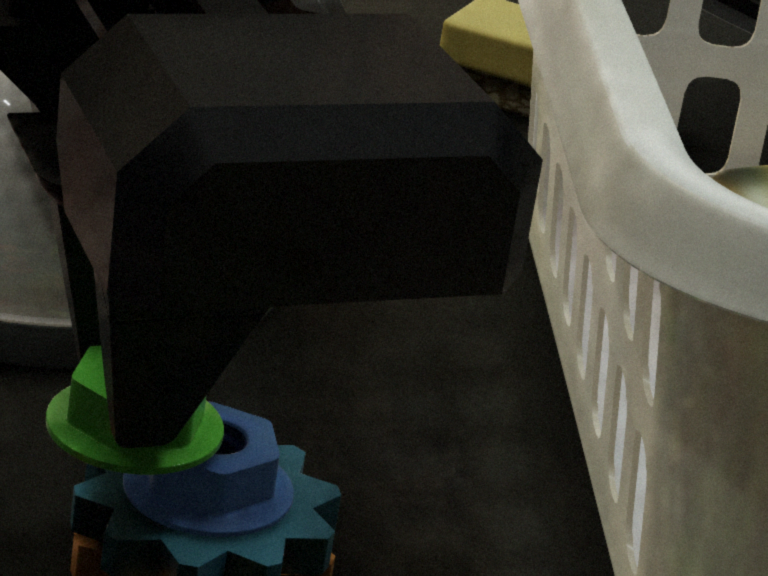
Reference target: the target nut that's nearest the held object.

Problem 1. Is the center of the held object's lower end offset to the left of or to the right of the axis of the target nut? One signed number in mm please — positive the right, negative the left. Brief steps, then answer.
Bottom at (134, 428), target nut at (215, 436)
Gap along the axis ≈ 2.7 mm
Pushed straight on, it lands at (133, 440)
Its miss has a component of 80.4 px to the left
Scale that way ≈ 5.18 px/mm
Offset = 80.4 / 5.18 = 15.5 mm
Answer: -15.5

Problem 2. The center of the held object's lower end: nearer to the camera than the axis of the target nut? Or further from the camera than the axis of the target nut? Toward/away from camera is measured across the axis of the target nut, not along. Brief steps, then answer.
Bottom at (134, 428), target nut at (215, 436)
Gap along the axis ≈ 2.7 mm
Pushed straight on, it lands at (133, 440)
Its miss has a component of 13.9 px nearer to the camera
Scale that way ≈ 2.69 px/mm
Offset = 13.9 / 2.69 = 5.2 mm
Answer: nearer

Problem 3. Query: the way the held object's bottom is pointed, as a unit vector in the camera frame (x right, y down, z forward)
[-0.16, 0.88, 0.44]
